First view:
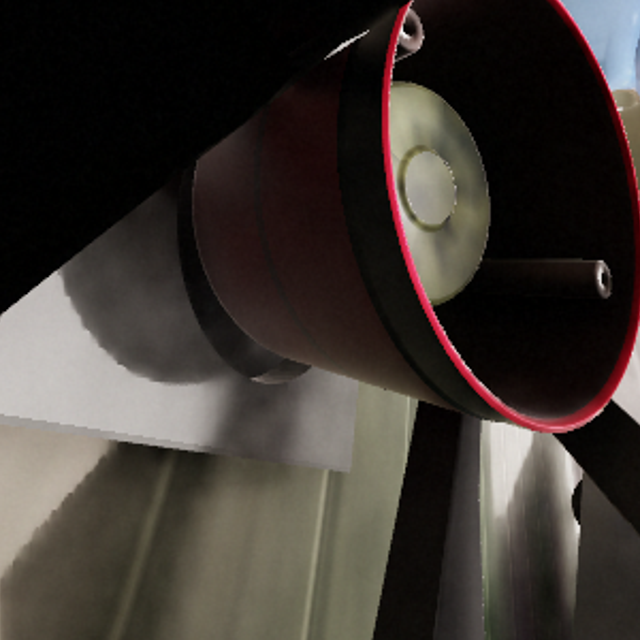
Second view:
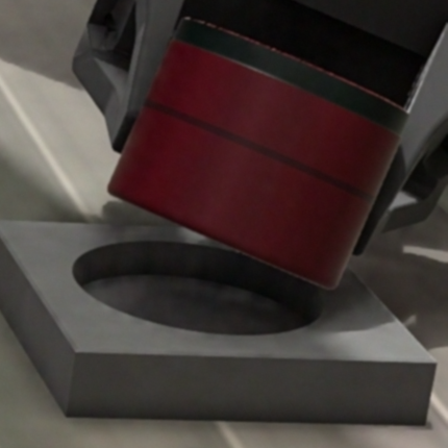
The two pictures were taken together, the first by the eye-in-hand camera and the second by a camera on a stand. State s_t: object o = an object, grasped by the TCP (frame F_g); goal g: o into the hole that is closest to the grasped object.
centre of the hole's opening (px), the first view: [287, 226]
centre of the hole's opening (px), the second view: [197, 286]
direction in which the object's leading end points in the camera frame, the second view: [-0.40, 0.92, 0.04]
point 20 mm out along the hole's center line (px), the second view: [209, 216]
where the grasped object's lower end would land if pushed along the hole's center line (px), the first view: [283, 210]
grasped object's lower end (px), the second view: [219, 242]
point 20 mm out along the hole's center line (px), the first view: [361, 216]
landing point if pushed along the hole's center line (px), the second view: [211, 290]

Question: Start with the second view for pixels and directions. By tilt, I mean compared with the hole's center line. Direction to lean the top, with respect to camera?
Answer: Toward the camera.

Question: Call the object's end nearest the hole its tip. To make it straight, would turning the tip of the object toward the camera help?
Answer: No
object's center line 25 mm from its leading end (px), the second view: [256, 155]
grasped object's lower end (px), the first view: [332, 203]
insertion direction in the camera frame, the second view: [-0.12, 0.94, 0.33]

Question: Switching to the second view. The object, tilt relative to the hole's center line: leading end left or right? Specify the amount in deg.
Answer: 14° left

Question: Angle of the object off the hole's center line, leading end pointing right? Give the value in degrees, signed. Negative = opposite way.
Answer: -14
